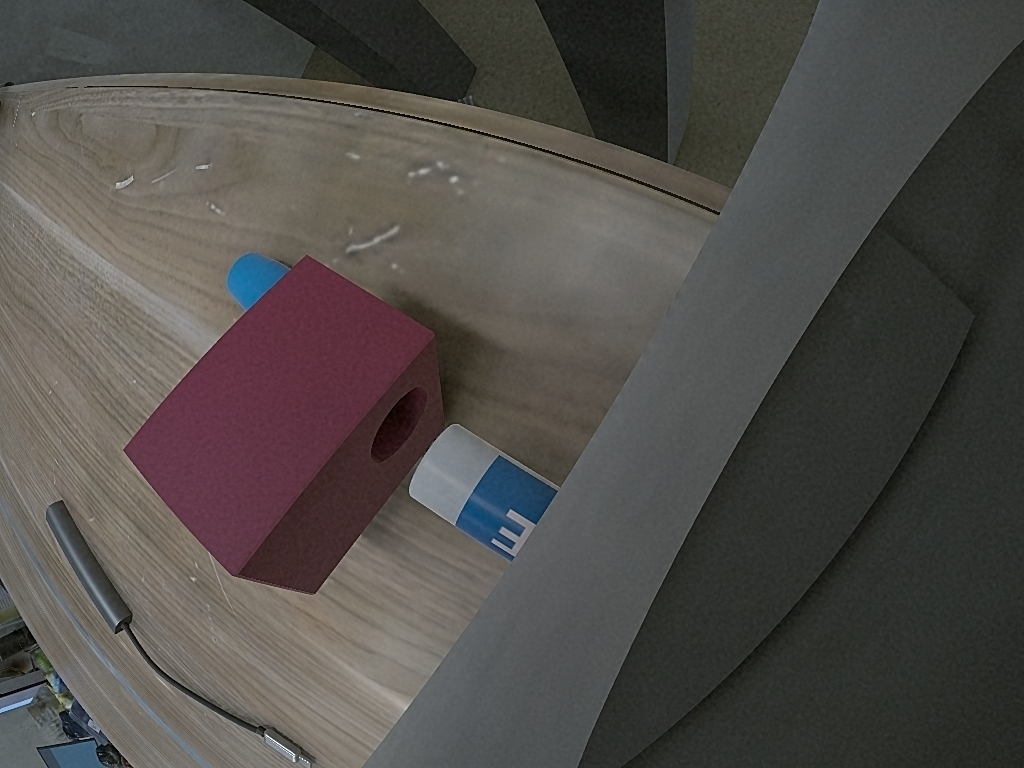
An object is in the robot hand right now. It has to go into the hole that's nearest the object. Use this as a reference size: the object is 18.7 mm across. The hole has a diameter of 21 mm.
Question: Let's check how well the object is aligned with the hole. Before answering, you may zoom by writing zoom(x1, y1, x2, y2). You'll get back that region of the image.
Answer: zoom(310, 330, 570, 590)
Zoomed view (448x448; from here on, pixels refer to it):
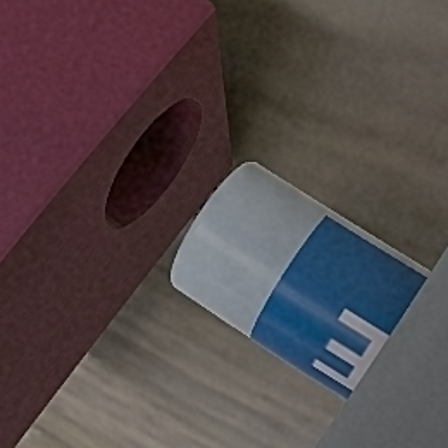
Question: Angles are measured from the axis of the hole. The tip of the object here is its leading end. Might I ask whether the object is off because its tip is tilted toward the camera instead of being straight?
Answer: Yes
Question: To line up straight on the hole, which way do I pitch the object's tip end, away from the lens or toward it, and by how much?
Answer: Away from the lens, 2°
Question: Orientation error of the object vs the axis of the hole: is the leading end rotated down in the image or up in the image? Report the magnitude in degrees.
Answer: 1 degree down
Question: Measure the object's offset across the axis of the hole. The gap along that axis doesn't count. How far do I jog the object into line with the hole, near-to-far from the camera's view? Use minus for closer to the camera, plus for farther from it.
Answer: +5.5 mm
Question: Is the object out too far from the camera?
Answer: No
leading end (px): [212, 222]
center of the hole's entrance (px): [155, 164]
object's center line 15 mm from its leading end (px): [313, 288]
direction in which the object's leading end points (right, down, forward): [-0.85, -0.51, 0.17]
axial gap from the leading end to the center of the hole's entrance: 12.5 mm
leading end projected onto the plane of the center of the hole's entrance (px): [134, 168]
